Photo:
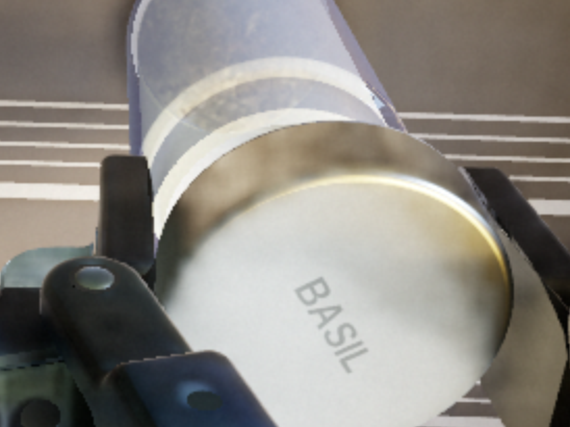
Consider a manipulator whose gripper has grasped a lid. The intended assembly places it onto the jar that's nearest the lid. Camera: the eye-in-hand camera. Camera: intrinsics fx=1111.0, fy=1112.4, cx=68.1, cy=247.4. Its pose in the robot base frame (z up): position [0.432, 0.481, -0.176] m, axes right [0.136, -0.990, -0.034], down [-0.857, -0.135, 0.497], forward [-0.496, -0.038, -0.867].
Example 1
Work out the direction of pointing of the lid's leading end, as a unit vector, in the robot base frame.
[0.06, 0.02, -1.00]
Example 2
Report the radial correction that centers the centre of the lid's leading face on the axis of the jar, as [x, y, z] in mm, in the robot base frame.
[-1.2, 3.1, 0.0]
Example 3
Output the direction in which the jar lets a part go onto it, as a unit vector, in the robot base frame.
[0.00, 0.00, -1.00]
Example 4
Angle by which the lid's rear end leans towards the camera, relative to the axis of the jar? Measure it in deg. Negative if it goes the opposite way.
-4
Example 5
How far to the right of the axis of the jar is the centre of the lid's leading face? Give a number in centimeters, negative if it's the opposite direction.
0.33
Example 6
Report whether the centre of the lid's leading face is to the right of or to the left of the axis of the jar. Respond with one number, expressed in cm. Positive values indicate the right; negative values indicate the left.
0.33
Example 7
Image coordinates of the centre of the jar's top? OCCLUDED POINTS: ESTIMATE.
[273, 197]
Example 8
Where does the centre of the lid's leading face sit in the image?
[317, 264]
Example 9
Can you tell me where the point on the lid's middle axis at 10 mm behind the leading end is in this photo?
[329, 307]
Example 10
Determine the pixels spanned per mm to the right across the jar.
6.6
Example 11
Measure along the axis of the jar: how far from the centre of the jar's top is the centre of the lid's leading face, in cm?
2.13 cm
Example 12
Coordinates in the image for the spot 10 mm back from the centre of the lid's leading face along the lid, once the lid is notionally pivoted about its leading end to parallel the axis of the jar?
[329, 303]
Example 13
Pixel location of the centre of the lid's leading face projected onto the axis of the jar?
[293, 268]
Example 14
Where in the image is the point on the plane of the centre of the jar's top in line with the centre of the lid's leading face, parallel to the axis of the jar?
[295, 193]
